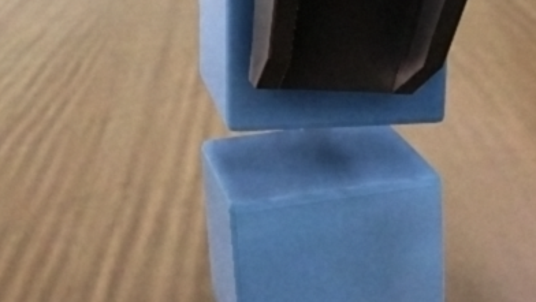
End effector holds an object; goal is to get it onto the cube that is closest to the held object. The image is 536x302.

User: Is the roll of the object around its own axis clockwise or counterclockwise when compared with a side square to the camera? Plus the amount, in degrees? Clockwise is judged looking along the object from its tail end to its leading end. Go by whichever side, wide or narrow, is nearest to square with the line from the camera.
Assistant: Counterclockwise, 13°
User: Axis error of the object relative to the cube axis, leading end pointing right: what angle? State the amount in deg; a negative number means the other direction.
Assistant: -5
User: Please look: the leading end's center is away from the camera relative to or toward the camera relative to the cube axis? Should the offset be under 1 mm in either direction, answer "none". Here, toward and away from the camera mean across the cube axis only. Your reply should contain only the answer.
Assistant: Toward
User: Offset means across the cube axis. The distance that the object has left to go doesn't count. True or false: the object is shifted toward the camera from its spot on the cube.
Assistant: True
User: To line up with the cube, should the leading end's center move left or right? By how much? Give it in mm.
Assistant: Left, 0.7 mm
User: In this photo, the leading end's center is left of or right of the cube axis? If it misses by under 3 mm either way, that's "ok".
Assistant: ok
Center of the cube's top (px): x=313, y=154
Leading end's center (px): x=314, y=96
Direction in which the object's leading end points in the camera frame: [-0.02, 0.96, 0.28]
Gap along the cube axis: 9.0 mm
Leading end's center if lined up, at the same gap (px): x=308, y=93
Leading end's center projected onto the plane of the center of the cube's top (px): x=318, y=158
